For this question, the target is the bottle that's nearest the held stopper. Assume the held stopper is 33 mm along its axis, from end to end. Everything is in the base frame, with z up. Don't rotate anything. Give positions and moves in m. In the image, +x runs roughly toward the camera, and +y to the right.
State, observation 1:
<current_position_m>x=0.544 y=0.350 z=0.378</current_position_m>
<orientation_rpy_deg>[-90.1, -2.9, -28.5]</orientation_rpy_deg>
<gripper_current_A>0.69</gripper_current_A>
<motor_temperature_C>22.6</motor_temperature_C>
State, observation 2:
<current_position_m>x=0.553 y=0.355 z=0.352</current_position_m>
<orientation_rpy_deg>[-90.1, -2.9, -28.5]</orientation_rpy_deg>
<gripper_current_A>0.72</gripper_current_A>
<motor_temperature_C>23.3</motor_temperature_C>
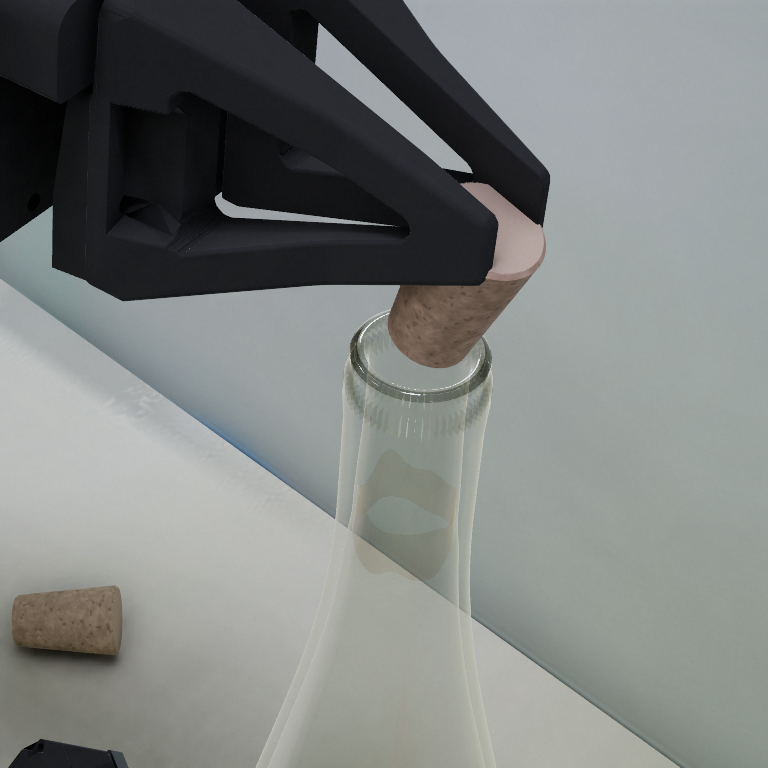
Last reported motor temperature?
23.3 C
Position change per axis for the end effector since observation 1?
x=0.009 y=0.005 z=-0.026
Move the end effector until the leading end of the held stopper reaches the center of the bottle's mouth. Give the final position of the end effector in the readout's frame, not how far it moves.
x=0.551 y=0.354 z=0.347
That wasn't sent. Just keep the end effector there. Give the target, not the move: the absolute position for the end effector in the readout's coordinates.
x=0.553 y=0.355 z=0.352
